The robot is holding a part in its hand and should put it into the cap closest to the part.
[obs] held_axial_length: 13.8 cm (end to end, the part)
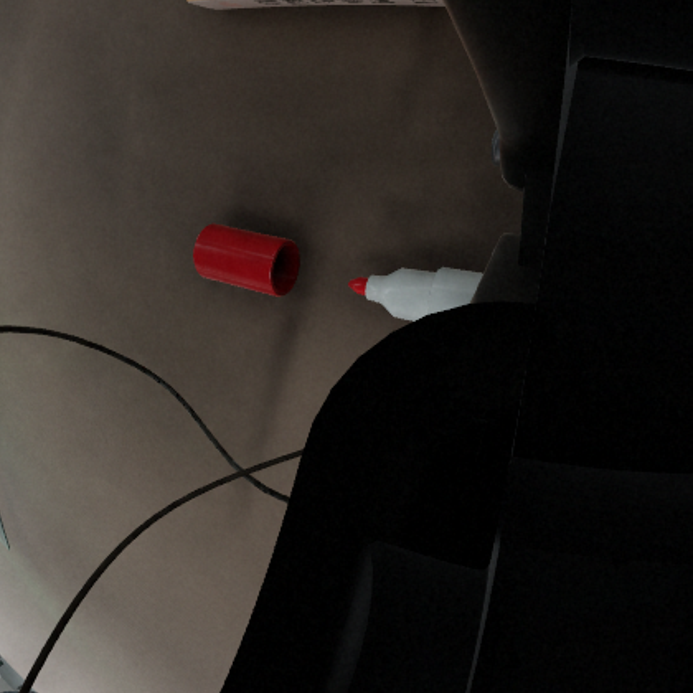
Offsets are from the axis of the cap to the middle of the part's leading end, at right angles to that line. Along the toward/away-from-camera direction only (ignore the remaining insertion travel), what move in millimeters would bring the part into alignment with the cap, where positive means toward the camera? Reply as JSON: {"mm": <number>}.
{"mm": -3.6}
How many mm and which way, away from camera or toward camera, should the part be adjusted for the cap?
3.6 mm away from the camera.
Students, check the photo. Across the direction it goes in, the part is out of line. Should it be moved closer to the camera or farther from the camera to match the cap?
Farther
